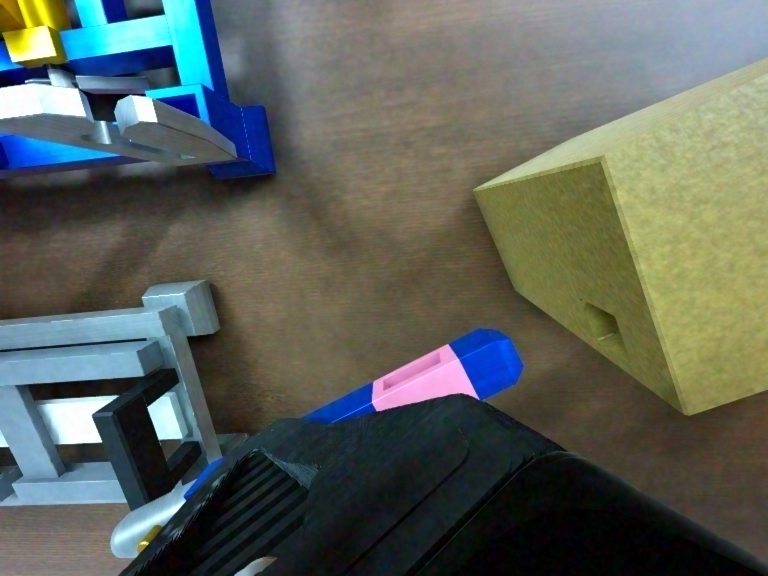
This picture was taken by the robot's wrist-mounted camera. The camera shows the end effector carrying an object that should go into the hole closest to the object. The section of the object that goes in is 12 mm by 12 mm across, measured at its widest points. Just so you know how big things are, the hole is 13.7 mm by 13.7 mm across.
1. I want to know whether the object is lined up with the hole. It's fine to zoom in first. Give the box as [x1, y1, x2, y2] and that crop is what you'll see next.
[360, 160, 710, 510]
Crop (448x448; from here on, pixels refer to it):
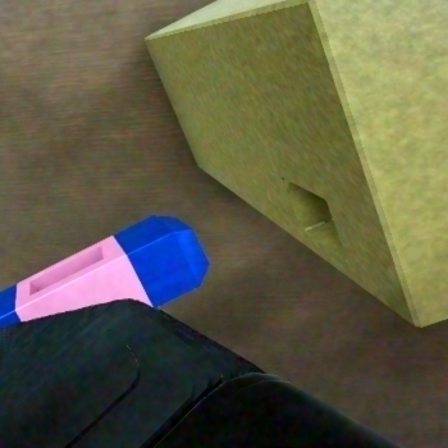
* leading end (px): (192, 239)
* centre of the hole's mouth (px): (312, 217)
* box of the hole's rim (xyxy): [281, 177, 348, 263]
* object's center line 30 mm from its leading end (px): (58, 306)
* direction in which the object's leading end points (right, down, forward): [0.89, -0.46, -0.05]
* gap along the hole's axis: 22.6 mm
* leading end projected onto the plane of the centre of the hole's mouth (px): (308, 192)
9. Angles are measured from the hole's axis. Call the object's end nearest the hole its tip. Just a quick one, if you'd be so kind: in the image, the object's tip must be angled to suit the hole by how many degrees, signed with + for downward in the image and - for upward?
+4°
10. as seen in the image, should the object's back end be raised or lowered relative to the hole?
it should be raised.
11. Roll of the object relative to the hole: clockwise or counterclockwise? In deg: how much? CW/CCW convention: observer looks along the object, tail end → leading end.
counterclockwise, 6°
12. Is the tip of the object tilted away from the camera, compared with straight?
Yes
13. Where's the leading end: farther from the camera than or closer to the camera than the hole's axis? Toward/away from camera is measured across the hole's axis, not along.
closer
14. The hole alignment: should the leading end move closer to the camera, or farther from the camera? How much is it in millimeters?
farther, 4.9 mm
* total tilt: 7°
